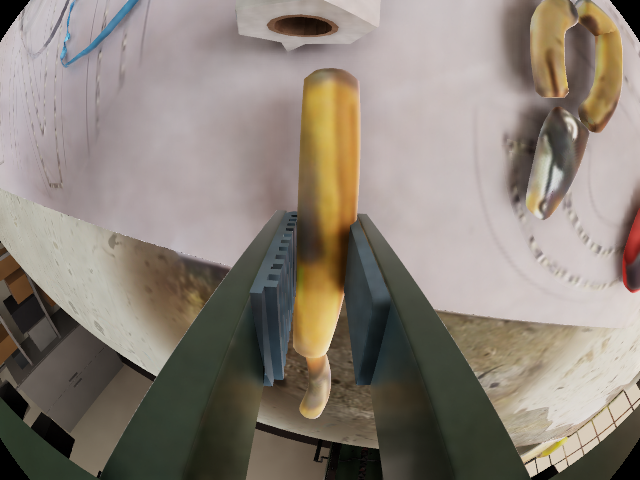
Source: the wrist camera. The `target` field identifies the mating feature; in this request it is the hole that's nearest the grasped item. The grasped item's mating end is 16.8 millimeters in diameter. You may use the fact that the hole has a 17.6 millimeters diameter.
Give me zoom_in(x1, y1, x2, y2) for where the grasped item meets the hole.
zoom_in(150, 0, 520, 370)
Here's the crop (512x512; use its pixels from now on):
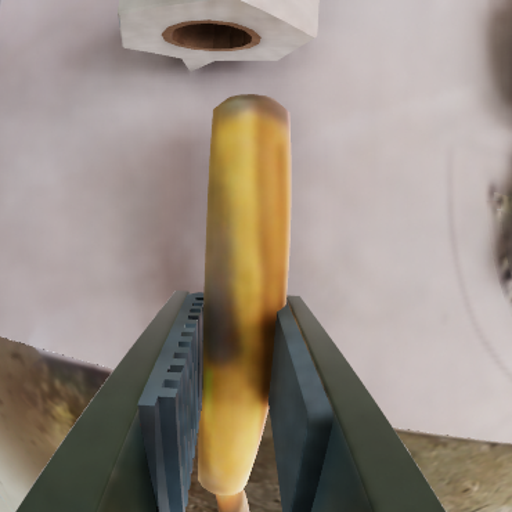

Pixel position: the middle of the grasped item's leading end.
[253, 101]

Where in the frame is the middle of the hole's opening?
[211, 37]

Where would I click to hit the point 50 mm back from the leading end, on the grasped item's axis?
[236, 328]

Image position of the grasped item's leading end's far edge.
[250, 109]

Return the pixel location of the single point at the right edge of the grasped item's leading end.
[285, 104]

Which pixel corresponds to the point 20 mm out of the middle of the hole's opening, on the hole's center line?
[204, 121]

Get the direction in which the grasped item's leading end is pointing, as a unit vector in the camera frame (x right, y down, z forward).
[0.07, -0.94, -0.34]

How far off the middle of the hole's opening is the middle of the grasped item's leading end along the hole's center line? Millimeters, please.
15.1 mm

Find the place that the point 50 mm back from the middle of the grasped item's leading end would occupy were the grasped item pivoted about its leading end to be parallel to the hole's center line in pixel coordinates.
[236, 318]

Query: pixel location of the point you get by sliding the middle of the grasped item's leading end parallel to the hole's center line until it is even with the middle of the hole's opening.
[258, 37]

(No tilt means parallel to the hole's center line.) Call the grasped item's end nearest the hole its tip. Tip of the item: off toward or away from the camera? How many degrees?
Away, 7°

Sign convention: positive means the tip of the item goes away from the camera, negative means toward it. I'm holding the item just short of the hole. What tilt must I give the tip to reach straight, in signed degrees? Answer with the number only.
-7

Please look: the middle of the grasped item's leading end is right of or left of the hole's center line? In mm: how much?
right, 9.8 mm

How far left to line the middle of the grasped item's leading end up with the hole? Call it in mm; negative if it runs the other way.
9.8

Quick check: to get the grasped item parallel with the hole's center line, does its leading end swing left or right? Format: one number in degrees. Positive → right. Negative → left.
0

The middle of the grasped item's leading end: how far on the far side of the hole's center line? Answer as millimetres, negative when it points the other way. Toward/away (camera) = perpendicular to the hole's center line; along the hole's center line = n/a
-2.4
